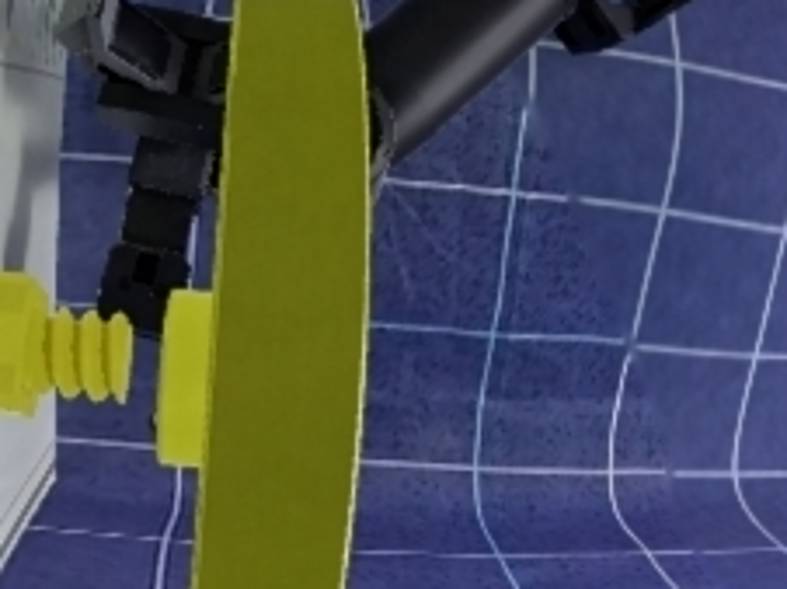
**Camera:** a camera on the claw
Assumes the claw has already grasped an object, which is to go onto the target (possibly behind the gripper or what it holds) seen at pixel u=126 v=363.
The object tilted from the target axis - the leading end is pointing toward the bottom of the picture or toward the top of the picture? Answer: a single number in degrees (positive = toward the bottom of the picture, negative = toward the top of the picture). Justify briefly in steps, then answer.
Leading end at (166, 376)
30 mm back along its center line: (293, 385)
If it were straight, that would be at (293, 388)
The difference has a component of 3.0 px toward the top of the picture
At about 4.26 px/mm, that's 3.0 / 4.26 = 0.7 mm
Its rear end leans asin(0.7 / 30) = 1° that way, so its leading end points toward the bottom of the picture
Answer: 1

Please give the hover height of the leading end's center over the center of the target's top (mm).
10.1

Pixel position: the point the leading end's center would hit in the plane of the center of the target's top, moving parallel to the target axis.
(123, 372)

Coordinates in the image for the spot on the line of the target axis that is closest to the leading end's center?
(168, 367)
